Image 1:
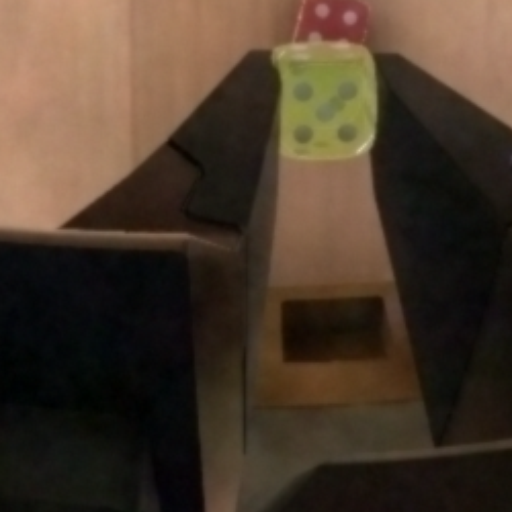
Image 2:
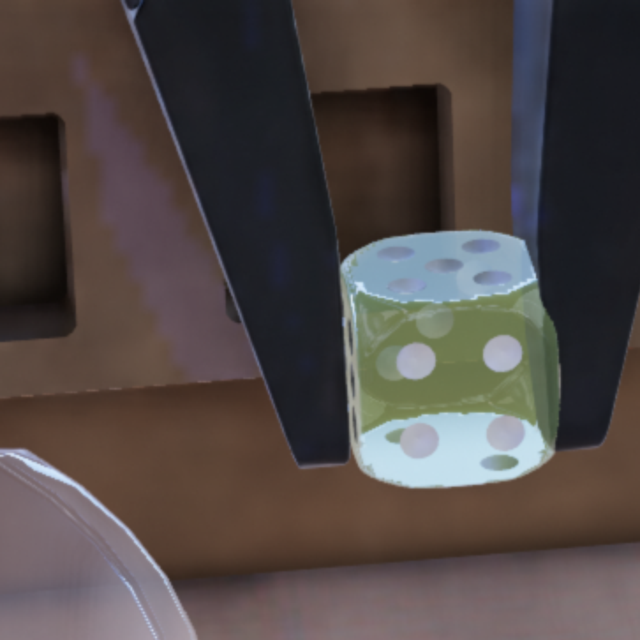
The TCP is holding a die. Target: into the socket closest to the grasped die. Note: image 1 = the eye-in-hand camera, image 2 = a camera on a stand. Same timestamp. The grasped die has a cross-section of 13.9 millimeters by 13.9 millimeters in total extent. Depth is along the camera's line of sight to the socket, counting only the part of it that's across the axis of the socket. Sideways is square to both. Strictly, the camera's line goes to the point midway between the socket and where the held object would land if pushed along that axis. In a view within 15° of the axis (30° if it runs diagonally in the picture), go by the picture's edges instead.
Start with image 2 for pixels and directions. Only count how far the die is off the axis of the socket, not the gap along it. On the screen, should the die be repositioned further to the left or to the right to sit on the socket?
It should be repositioned further to the left.

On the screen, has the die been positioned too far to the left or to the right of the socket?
It has been positioned too far to the right.

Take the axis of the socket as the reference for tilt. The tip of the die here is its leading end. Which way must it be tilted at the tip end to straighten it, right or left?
left

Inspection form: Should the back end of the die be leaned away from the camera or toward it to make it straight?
The back end should be leaned 3° toward the camera.

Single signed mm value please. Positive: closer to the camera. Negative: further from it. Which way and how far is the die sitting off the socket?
1

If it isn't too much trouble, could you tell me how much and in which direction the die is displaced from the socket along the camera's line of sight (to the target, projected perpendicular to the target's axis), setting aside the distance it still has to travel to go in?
1 mm toward the camera

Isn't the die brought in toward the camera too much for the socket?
Yes
